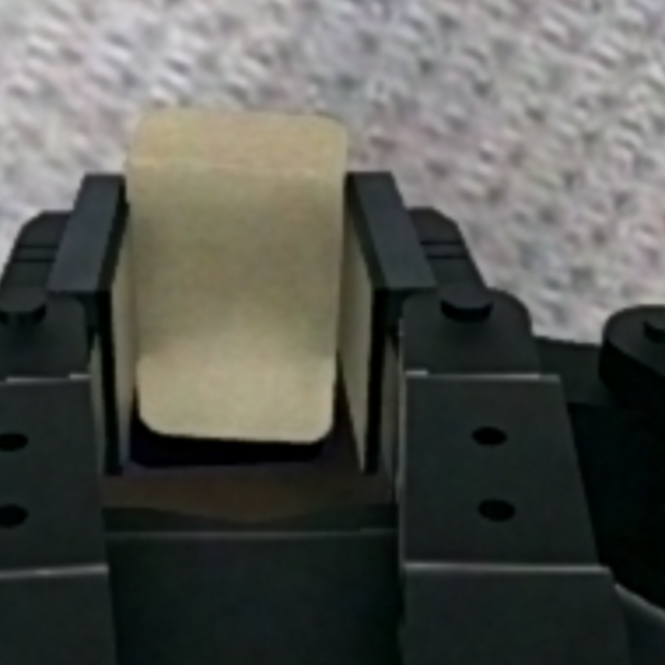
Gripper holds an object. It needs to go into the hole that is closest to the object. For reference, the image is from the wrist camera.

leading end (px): [237, 405]
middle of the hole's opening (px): [225, 418]
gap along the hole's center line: 2.4 mm
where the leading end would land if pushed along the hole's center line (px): [238, 417]

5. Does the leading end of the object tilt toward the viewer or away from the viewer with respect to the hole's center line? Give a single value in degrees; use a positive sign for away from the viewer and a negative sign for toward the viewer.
-2

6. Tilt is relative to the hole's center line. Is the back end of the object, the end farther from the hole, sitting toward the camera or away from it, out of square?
Away from it

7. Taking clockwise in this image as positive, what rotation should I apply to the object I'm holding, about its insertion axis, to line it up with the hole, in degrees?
-8°

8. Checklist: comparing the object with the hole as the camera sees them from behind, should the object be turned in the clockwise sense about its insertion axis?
No

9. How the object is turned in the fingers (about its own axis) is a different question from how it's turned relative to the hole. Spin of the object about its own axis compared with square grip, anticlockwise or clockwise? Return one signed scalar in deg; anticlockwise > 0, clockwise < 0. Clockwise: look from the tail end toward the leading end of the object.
-7

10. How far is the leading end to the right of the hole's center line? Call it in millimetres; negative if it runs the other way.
1.7

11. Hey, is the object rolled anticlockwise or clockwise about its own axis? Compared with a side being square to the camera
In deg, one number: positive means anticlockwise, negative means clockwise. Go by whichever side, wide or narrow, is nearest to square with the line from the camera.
-6
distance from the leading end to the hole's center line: 1.7 mm
